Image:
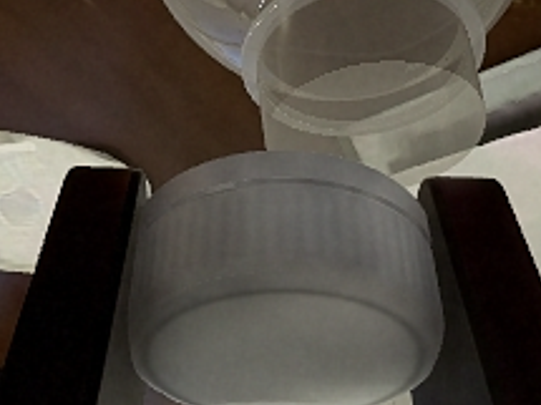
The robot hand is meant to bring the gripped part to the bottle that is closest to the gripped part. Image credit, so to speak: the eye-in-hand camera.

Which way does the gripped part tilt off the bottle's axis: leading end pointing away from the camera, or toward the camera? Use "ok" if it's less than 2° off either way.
away
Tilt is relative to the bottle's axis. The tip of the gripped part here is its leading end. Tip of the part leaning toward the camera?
No
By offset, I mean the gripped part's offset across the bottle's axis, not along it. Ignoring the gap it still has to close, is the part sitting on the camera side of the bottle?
Yes
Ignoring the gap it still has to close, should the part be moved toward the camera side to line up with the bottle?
No
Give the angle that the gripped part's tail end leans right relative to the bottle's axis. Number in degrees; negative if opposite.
-1
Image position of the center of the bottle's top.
[374, 135]
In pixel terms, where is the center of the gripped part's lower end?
[280, 246]
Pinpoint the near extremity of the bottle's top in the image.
[372, 61]
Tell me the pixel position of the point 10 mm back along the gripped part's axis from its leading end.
[282, 343]
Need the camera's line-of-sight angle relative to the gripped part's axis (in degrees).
56°
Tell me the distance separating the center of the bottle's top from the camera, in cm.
7.9 cm
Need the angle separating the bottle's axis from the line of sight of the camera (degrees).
54°
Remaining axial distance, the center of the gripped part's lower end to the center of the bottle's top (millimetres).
13.9 mm
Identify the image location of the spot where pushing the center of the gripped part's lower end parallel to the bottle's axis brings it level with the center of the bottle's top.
[274, 132]
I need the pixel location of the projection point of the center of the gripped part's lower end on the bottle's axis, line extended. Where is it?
[393, 248]
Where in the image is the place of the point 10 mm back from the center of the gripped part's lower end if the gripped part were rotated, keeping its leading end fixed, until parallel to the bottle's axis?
[286, 348]
